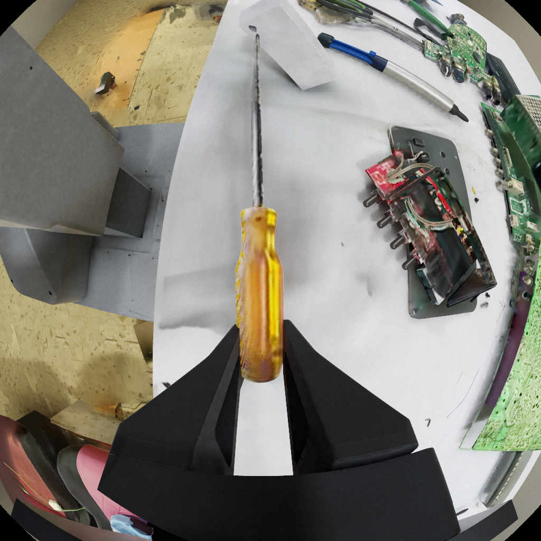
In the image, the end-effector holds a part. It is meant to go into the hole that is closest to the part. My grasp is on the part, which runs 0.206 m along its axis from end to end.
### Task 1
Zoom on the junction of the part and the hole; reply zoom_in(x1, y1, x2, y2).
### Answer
zoom_in(200, 0, 300, 100)
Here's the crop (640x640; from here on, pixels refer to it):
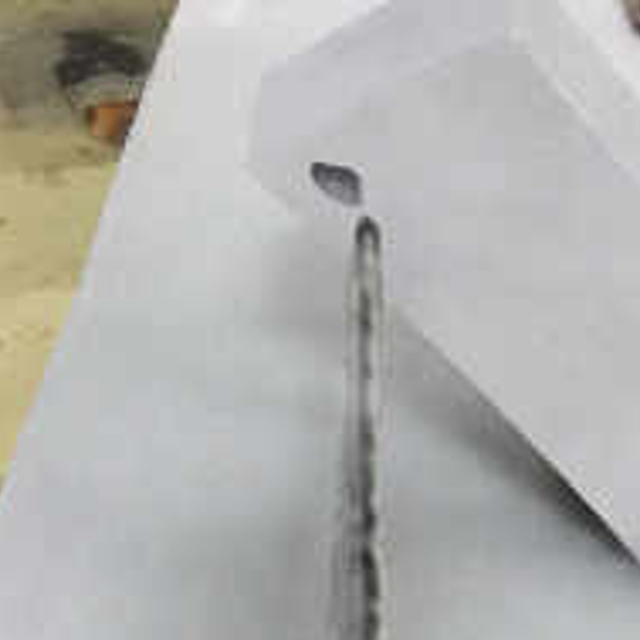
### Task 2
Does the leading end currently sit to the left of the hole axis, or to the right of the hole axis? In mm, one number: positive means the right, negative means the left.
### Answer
3.3
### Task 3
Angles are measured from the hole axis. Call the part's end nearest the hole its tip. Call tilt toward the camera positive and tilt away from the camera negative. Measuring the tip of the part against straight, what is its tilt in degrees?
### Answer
+3°
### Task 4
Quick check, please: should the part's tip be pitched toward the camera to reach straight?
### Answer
No
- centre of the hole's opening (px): [339, 182]
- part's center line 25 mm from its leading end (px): [364, 359]
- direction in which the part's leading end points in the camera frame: [-0.01, -1.00, -0.03]
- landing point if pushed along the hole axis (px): [371, 181]
